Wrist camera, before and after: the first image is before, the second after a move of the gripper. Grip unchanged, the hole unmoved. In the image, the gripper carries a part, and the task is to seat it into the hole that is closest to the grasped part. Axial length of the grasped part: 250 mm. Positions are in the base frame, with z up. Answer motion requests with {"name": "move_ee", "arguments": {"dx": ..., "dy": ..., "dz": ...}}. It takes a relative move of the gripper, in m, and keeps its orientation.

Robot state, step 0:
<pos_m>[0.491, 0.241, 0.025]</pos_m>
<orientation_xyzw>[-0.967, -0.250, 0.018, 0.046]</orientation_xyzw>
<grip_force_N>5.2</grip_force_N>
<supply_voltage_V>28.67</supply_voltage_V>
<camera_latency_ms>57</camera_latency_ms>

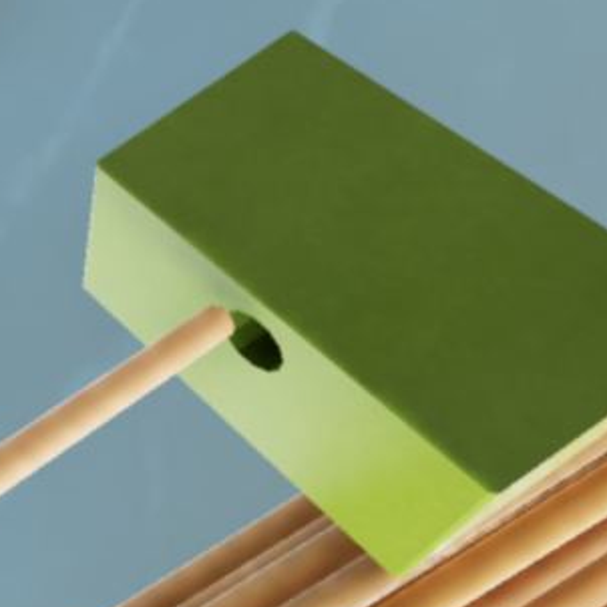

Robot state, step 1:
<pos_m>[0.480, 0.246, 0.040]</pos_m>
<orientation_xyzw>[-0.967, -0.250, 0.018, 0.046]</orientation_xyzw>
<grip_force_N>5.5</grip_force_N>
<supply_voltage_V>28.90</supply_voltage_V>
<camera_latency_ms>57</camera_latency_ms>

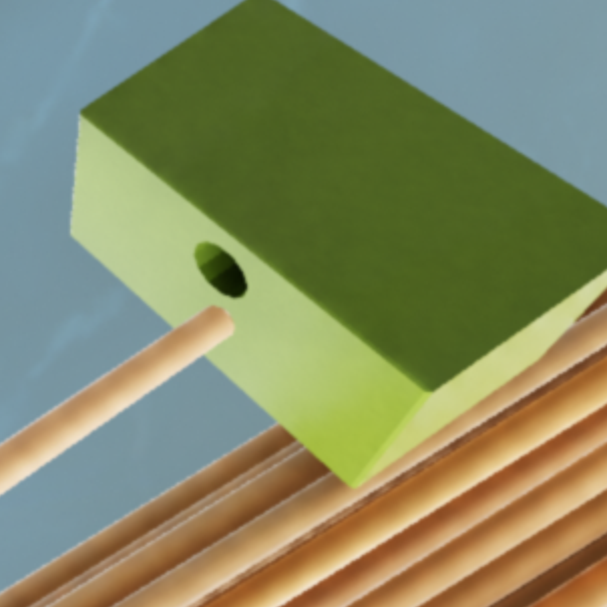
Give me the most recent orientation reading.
[-0.967, -0.250, 0.018, 0.046]

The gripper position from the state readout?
[0.480, 0.246, 0.040]

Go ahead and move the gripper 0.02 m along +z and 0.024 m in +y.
{"name": "move_ee", "arguments": {"dx": 0.000, "dy": 0.024, "dz": 0.020}}

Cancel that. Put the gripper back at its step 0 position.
{"name": "move_ee", "arguments": {"dx": 0.011, "dy": -0.005, "dz": -0.015}}
